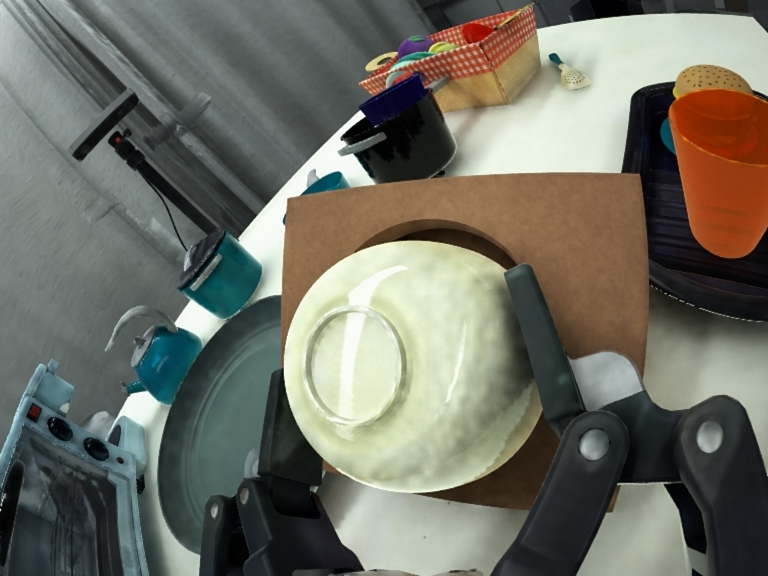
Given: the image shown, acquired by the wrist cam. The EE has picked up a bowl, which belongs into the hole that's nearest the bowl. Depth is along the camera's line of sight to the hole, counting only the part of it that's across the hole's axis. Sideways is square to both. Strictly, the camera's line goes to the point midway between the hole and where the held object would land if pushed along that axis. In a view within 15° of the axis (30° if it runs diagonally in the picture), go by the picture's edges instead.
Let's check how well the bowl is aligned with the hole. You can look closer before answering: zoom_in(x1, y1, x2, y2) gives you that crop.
zoom_in(270, 80, 700, 510)
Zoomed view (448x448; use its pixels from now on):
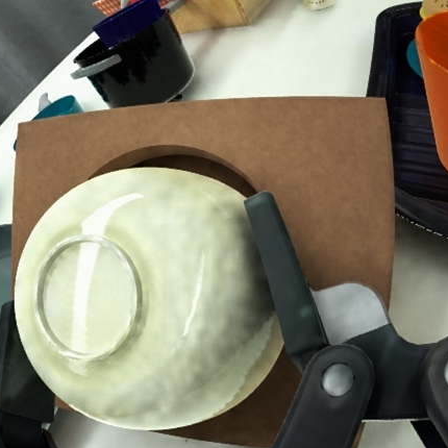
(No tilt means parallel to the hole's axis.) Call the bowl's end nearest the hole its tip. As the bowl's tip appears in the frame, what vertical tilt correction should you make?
Tip tilted up
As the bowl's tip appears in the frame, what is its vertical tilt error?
Tip tilted down
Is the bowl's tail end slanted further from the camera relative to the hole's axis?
Yes
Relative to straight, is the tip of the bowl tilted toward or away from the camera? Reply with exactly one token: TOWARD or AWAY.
TOWARD
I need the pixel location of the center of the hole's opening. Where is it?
[159, 261]
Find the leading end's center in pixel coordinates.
[155, 297]
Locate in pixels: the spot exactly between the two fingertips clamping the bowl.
[128, 248]
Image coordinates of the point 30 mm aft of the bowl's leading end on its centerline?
[99, 297]
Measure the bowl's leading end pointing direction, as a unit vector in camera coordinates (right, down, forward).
[0.52, 0.20, 0.83]
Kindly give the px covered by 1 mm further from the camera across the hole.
2.7
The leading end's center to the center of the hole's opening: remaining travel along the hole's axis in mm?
15.1 mm
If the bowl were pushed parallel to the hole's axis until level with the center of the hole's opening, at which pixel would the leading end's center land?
[168, 289]
